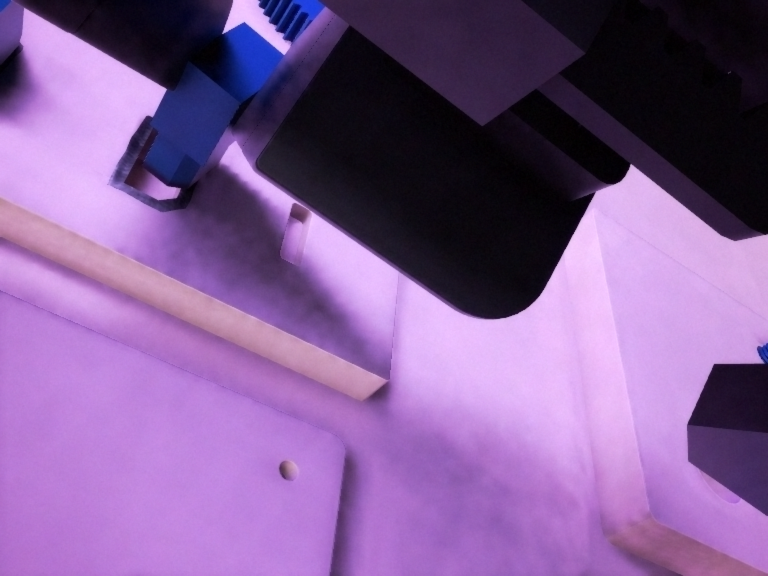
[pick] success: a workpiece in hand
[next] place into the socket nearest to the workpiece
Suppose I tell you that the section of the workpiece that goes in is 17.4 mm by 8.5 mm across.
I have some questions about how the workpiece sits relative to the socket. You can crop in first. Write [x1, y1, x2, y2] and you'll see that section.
[90, 80, 310, 300]
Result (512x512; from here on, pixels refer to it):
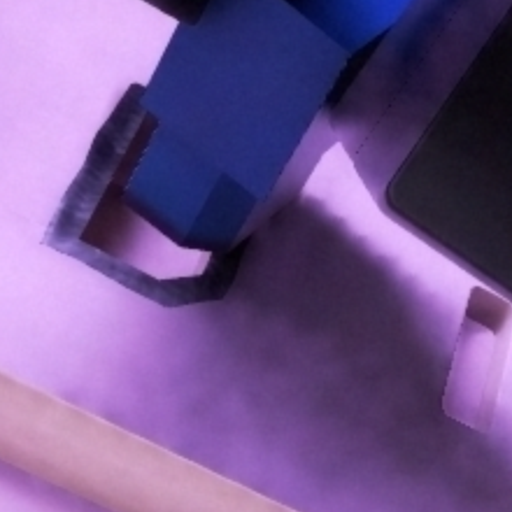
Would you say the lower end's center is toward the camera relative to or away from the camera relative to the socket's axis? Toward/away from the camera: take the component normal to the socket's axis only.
Away
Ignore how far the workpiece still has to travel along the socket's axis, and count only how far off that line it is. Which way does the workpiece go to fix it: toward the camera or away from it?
Toward the camera, 1.3 mm.
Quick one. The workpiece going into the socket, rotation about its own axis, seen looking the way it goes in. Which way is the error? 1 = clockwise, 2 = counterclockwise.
1
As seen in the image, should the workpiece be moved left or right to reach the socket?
Left
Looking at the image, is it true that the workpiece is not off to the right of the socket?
No
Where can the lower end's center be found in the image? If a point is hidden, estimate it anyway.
(222, 188)
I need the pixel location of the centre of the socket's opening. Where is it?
(170, 198)
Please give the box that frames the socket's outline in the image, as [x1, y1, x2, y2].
[82, 110, 242, 278]
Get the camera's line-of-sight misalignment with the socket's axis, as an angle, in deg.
49
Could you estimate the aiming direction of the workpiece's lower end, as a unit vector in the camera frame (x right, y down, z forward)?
[-0.55, 0.56, 0.62]
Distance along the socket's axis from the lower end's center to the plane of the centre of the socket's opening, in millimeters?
2.6 mm
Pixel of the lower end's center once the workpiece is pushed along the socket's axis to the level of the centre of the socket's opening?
(210, 209)
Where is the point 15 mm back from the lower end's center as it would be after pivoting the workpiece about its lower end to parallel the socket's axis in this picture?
(298, 59)
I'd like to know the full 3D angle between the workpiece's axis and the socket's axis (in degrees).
1
